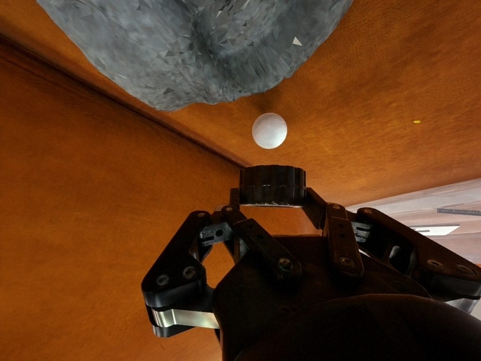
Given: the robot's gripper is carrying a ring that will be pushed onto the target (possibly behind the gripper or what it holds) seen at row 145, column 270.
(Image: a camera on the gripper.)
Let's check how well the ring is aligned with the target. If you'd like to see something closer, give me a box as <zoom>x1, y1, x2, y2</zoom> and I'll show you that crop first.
<zoom>220, 120, 320, 220</zoom>
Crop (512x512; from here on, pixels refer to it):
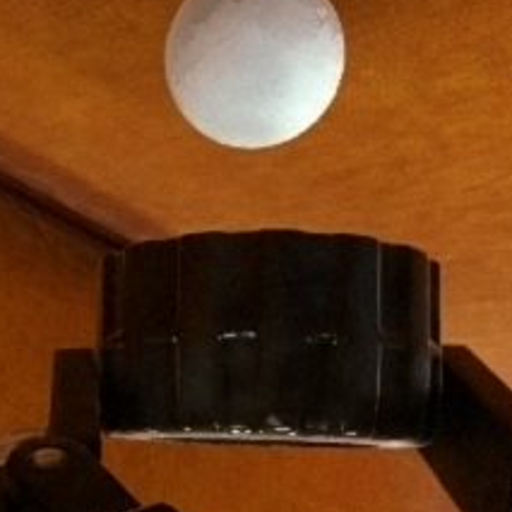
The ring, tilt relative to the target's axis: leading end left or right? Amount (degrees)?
right, 4 deg
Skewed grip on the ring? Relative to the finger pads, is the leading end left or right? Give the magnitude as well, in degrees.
right, 3 deg
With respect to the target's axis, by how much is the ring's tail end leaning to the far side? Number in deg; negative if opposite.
15
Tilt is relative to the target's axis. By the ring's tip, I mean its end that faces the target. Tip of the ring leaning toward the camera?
Yes
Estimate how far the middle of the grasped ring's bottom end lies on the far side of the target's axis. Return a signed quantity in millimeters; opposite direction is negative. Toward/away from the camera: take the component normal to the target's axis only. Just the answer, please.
-3
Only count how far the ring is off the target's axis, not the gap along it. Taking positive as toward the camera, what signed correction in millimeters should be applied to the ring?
-3 mm
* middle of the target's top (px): [257, 129]
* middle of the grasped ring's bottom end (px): [262, 269]
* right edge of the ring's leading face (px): [438, 269]
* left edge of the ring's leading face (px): [98, 270]
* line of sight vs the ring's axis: 77 deg
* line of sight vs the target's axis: 54 deg
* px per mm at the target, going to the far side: 3.0
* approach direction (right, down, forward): [0.02, -0.90, 0.43]
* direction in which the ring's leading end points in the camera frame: [0.04, -0.98, 0.17]
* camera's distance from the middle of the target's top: 18.8 cm
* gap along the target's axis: 34 mm
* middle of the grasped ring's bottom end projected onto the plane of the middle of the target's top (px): [254, 121]
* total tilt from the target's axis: 15 deg
